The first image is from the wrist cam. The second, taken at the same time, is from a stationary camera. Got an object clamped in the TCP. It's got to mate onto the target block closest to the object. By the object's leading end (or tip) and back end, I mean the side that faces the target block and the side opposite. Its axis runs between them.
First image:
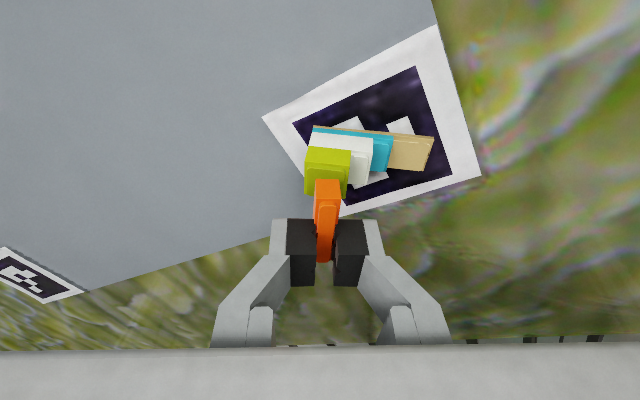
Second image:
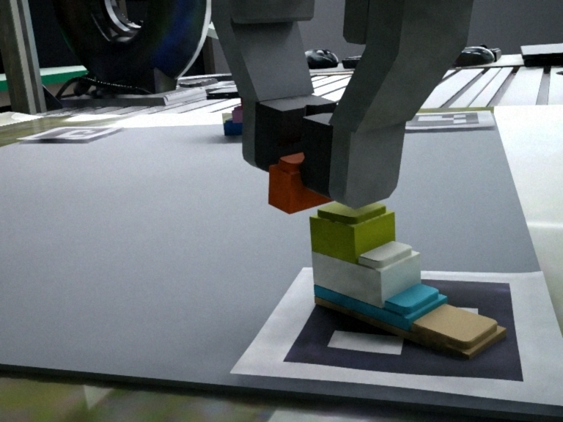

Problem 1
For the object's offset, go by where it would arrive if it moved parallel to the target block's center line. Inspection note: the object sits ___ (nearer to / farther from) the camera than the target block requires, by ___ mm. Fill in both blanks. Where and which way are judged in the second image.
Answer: Nearer to, 6.8 mm

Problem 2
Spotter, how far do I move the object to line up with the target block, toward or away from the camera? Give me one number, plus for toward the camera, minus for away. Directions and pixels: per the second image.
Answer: -6.8 mm

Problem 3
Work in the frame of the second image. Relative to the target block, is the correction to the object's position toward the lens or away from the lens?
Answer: Away from the lens

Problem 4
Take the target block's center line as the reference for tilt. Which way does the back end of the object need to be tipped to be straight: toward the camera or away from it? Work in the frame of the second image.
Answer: The back end needs to be tipped away from the camera.

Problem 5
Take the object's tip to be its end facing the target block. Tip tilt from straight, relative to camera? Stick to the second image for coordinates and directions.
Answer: 6° away from the camera.

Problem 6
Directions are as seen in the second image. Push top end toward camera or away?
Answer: away

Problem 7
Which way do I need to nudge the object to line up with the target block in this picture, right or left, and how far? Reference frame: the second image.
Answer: Right, 5.8 mm

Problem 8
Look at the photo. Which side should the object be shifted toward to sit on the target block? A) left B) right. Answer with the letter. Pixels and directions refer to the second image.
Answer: B

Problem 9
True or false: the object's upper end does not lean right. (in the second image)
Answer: false

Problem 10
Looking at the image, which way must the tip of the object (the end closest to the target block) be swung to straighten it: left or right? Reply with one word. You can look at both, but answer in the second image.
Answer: right

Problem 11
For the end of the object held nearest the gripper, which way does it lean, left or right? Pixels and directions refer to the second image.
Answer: right
